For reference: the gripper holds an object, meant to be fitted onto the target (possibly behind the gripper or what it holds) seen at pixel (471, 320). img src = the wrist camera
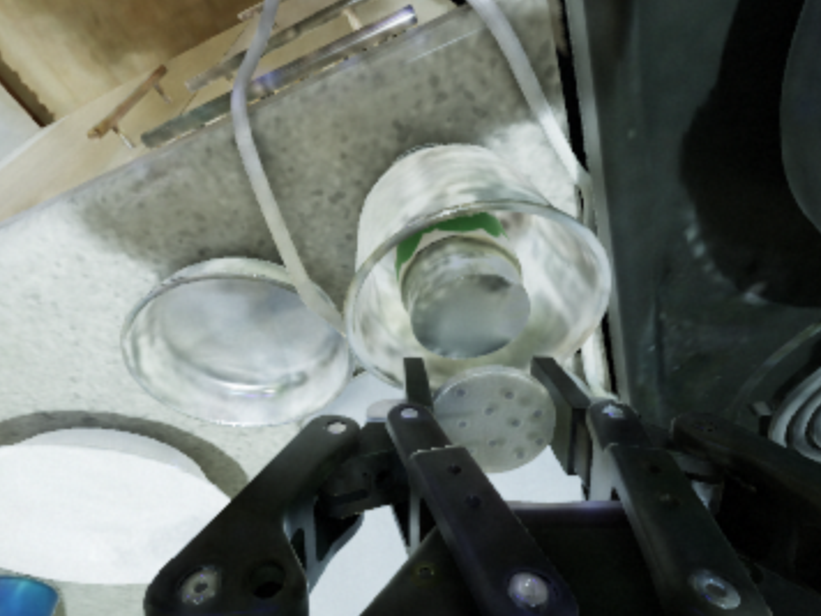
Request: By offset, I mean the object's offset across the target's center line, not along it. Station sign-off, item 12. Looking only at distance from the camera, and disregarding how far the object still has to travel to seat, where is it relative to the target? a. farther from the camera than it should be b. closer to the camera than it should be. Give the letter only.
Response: a
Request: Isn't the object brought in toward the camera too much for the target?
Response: No
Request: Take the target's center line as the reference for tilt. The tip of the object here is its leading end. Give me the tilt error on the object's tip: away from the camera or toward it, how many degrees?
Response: Away from the camera, 16°
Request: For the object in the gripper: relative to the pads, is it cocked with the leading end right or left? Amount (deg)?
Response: Hard to tell from this view: probably between 28 degrees left and 6 degrees right. I'd look again from closer, or from another side.
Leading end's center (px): (488, 416)
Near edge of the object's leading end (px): (472, 365)
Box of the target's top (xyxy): [411, 274, 531, 360]
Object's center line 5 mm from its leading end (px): (491, 427)
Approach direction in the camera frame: [-0.06, -0.62, 0.78]
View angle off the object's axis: 41 degrees
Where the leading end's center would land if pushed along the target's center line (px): (468, 347)
